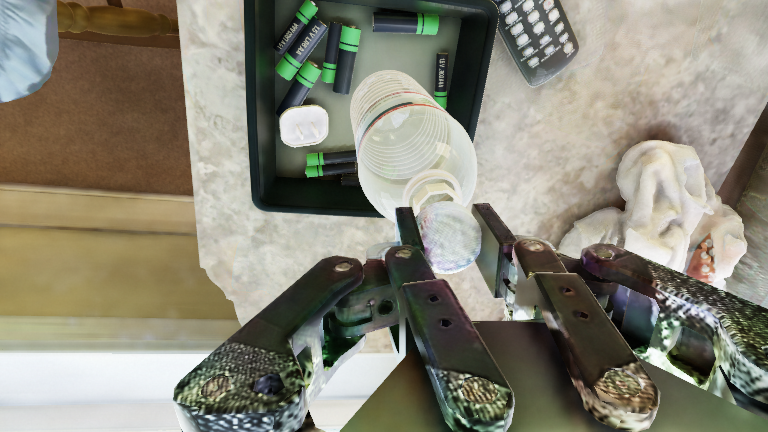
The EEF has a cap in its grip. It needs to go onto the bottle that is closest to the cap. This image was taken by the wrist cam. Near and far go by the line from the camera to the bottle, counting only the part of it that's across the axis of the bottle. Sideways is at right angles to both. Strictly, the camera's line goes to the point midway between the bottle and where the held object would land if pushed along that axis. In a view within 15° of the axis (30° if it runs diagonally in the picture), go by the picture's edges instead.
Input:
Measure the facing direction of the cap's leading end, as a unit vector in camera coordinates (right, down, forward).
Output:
[-0.06, -0.33, 0.94]
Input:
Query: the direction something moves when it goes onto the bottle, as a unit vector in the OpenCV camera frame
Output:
[-0.11, -0.47, 0.87]
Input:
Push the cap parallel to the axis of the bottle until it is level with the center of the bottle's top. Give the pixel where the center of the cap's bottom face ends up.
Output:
(432, 209)
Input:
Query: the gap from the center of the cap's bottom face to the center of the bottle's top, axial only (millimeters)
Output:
20 mm
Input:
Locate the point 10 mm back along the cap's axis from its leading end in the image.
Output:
(448, 243)
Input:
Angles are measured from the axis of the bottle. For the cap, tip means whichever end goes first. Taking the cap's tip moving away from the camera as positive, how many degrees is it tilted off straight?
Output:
9°
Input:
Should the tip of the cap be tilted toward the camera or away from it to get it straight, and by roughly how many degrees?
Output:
Toward the camera, 9°
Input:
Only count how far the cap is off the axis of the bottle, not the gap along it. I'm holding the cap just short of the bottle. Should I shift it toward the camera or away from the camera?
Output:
I should shift it away from the camera.
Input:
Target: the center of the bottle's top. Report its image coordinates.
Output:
(439, 211)
